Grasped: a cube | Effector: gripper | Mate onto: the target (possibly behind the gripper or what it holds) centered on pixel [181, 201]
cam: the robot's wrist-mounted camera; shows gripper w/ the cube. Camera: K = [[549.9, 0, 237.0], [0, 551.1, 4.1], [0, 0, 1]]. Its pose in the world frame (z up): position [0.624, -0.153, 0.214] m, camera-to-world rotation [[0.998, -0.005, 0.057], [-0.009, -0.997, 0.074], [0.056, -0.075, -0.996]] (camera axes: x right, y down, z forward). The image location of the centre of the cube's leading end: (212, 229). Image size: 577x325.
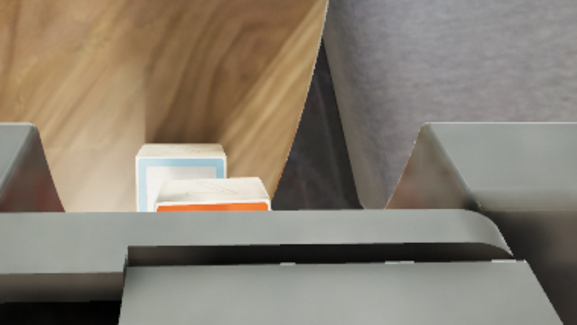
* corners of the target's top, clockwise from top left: (137, 158), (225, 156), (226, 243), (137, 246)
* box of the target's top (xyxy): [137, 156, 226, 246]
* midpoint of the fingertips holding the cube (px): (209, 224)
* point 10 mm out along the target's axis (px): (180, 210)
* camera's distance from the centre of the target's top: 19.1 cm
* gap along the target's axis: 14.3 mm
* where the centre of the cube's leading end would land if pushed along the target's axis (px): (212, 214)
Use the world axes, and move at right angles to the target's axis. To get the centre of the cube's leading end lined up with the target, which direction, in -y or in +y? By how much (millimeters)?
+y, 4.5 mm
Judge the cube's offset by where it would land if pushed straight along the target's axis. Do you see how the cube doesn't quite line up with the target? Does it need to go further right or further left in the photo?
It needs to go further left.
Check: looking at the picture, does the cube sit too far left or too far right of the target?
Too far right
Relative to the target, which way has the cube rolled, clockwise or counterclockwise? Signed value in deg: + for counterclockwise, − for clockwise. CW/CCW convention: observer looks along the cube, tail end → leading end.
1
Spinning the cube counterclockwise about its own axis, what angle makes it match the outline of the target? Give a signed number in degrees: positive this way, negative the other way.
-1
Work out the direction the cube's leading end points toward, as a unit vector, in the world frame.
[0.00, -0.01, -1.00]
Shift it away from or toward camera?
Toward
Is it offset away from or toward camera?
Away
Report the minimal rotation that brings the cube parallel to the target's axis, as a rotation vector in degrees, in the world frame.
[0, 0, 0]
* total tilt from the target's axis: 0 degrees
